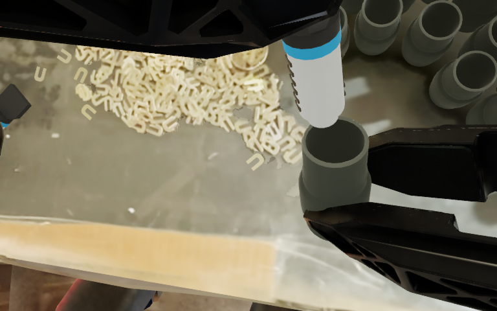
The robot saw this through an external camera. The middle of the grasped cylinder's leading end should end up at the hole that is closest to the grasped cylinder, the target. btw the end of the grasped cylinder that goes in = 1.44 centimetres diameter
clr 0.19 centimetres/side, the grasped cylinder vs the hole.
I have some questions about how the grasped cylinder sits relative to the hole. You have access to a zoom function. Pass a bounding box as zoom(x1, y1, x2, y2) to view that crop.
zoom(180, 0, 430, 250)
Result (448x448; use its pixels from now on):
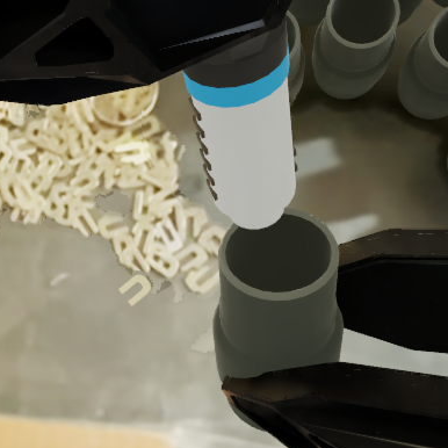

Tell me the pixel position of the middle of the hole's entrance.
(277, 249)

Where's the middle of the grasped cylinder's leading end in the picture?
(256, 208)

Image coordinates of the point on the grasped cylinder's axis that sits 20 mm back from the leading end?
(244, 125)

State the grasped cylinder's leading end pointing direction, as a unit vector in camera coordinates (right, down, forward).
[0.24, 0.59, 0.77]

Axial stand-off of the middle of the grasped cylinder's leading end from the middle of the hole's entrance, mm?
1.8 mm

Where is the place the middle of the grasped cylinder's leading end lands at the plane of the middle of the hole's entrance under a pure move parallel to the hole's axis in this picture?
(256, 215)

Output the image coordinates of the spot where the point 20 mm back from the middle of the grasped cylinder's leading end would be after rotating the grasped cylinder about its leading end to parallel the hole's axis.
(252, 123)

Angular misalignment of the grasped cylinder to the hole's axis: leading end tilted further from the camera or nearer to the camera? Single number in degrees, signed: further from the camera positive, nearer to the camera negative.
1

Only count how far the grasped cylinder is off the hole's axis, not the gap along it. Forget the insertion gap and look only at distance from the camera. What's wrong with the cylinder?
Too far from the camera.

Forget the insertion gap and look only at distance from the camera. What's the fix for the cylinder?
Move it toward the camera.

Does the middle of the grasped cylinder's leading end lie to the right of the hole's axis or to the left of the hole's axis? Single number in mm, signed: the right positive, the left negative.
-3.5

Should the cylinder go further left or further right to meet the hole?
right

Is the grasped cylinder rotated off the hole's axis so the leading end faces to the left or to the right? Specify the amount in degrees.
Right, 4 degrees

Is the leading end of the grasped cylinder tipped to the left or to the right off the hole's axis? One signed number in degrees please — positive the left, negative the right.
-4
